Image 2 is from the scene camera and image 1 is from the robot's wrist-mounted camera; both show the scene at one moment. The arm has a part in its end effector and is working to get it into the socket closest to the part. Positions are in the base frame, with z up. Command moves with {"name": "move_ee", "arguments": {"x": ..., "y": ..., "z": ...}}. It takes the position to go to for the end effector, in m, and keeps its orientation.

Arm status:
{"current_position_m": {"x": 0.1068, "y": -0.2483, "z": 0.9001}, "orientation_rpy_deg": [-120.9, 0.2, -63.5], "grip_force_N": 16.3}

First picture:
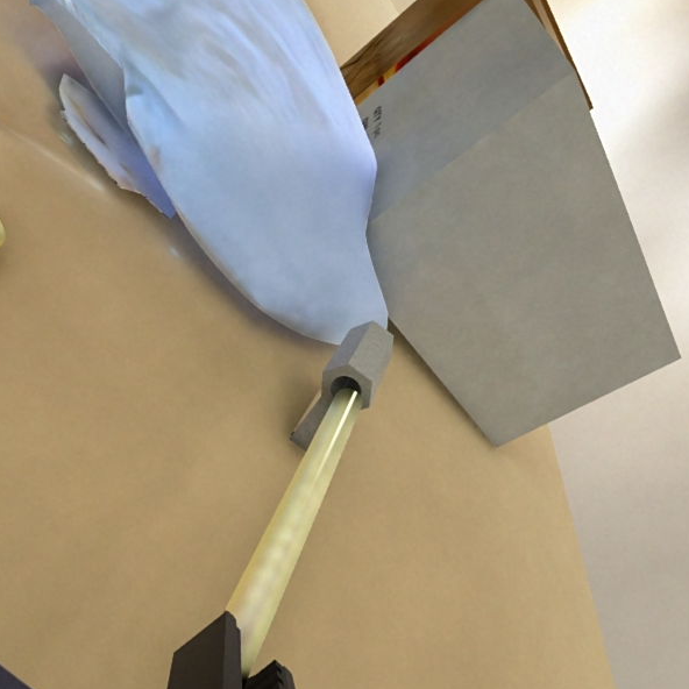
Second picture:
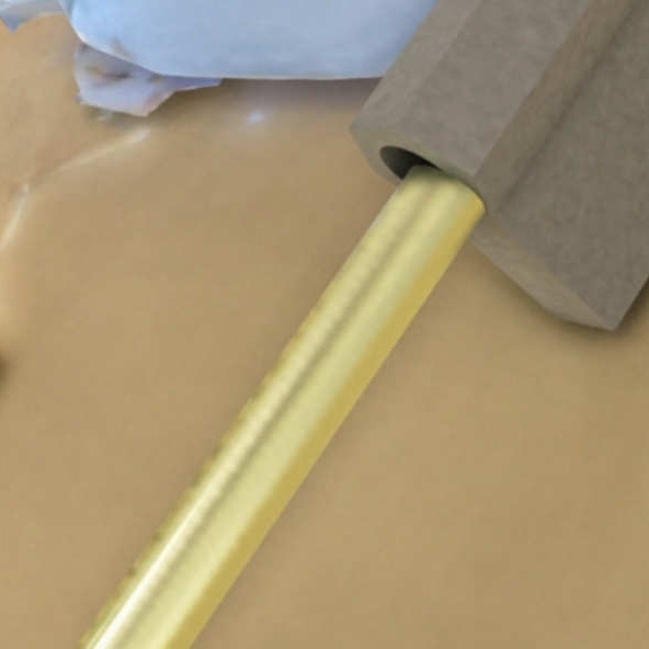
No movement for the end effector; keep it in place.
{"name": "move_ee", "arguments": {"x": 0.1068, "y": -0.2483, "z": 0.9001}}
